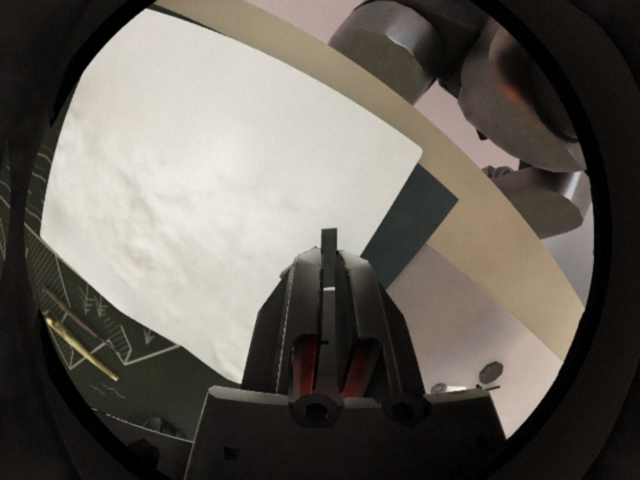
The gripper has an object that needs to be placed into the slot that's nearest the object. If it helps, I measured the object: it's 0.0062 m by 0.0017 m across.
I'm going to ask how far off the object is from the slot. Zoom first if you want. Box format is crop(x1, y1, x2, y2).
crop(210, 200, 410, 400)
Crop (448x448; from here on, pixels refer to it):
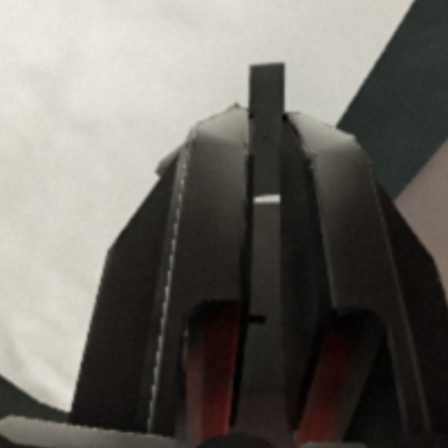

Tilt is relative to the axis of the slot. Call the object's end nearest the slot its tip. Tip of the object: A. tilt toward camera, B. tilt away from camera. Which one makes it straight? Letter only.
B

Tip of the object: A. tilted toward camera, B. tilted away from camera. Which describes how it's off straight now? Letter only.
A

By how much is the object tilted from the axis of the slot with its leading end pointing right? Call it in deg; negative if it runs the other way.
1

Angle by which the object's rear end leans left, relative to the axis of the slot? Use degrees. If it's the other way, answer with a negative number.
1

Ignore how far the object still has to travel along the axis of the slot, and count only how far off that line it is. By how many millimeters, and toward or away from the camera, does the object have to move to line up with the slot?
9.4 mm toward the camera.
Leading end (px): (265,195)
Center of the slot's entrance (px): (245,319)
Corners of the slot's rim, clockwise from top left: (226,314), (265,315), (265,324), (225,323)
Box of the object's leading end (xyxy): [247, 192, 282, 197]
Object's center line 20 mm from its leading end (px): (265,83)
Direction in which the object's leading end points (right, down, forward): [0.01, 0.98, 0.21]
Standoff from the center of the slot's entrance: 20.5 mm
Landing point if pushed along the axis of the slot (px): (261,289)
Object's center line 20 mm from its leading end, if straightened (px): (268,86)
